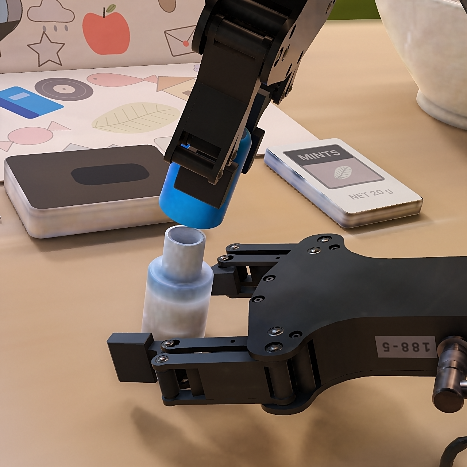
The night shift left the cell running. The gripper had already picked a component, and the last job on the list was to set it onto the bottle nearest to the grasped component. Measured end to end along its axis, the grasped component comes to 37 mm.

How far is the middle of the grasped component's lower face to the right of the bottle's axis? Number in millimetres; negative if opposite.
0.8
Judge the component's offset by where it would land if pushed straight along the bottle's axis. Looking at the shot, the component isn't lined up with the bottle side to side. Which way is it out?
Right
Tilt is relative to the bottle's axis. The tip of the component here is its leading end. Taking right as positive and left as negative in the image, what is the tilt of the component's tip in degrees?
-10°
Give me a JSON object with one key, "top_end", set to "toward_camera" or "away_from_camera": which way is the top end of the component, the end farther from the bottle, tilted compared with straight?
{"top_end": "toward_camera"}
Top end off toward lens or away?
toward
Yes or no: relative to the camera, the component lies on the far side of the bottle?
Yes
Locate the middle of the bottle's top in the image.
(185, 235)
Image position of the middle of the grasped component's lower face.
(191, 208)
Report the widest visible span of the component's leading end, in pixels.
67 px
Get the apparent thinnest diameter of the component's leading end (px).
36 px
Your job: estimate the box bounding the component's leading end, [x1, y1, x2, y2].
[158, 188, 223, 229]
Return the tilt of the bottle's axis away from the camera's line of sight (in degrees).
59 deg
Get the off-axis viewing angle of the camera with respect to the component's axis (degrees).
58 deg
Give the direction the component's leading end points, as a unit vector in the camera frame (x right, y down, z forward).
[-0.31, 0.78, 0.54]
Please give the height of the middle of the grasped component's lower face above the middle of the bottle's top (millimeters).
10.4 mm
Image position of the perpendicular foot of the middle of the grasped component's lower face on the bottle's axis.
(188, 212)
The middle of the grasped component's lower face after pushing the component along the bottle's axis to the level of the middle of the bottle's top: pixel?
(188, 231)
